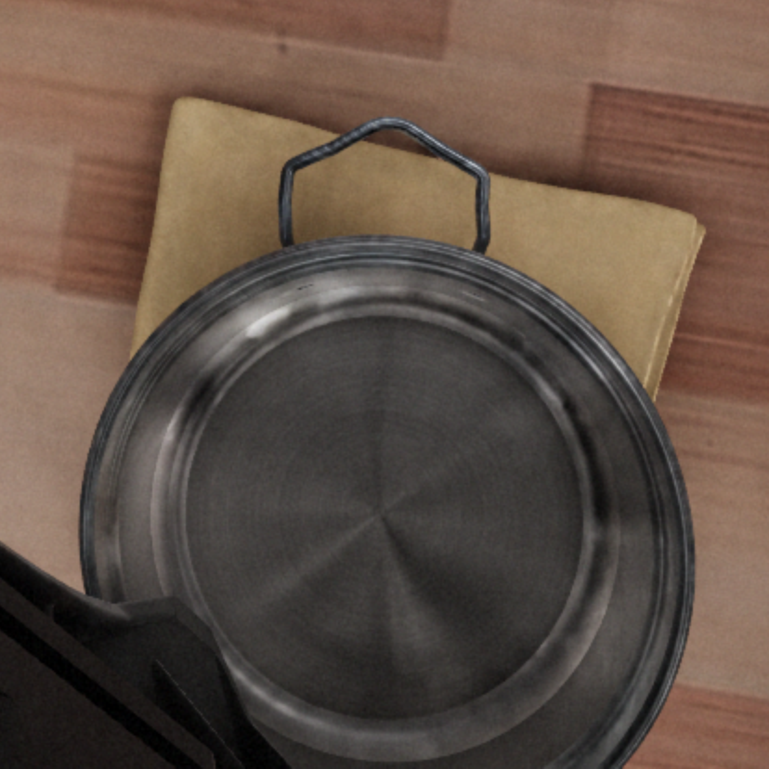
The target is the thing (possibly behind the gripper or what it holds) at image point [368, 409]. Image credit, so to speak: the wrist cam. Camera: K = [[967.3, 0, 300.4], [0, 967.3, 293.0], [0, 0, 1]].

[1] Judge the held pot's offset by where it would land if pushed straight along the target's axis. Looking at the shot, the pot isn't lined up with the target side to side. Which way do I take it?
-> Left

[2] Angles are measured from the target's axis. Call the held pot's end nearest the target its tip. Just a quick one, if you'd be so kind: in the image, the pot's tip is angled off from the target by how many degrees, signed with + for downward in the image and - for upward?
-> +5.6°

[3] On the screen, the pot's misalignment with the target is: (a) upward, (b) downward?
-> (b) downward

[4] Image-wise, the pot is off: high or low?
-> Low

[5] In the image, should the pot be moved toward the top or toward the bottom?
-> Top

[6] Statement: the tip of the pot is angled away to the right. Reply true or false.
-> true
